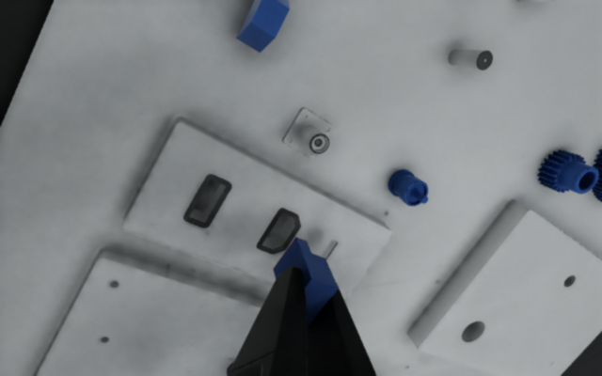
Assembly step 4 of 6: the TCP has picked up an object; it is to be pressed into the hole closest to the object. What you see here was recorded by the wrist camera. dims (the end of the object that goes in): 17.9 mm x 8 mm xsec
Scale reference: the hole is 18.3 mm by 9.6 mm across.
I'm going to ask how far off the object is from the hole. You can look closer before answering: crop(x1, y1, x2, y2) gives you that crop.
crop(200, 220, 330, 350)
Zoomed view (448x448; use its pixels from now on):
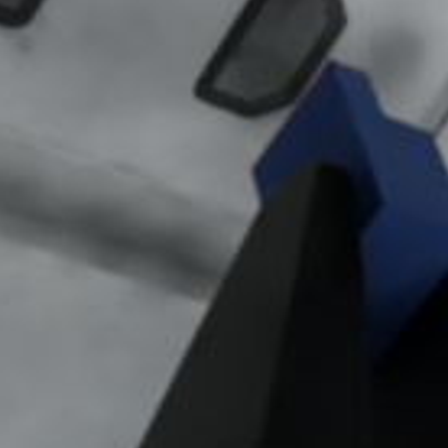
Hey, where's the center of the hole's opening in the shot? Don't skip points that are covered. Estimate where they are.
(277, 45)
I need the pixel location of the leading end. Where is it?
(316, 124)
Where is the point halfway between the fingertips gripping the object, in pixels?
(352, 197)
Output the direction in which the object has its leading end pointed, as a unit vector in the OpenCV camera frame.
[-0.24, -0.48, 0.85]
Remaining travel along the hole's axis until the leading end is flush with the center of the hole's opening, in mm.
19.3 mm
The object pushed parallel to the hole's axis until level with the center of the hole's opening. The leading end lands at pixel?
(280, 44)
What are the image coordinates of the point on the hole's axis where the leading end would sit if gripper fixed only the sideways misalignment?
(313, 124)
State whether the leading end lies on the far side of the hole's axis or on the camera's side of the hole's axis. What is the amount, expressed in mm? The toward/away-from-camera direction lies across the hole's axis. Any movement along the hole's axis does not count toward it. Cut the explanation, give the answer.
Far side, 0.2 mm
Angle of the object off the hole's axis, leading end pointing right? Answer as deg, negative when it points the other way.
+4
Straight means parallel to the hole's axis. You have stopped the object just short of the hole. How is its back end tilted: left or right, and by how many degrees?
Left, 4°
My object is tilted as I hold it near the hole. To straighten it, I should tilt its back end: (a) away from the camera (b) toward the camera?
b
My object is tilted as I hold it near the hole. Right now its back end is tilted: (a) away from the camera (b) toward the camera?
a
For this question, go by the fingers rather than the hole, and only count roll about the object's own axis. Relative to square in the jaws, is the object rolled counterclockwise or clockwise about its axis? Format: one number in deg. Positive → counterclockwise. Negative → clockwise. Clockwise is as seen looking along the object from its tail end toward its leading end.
0
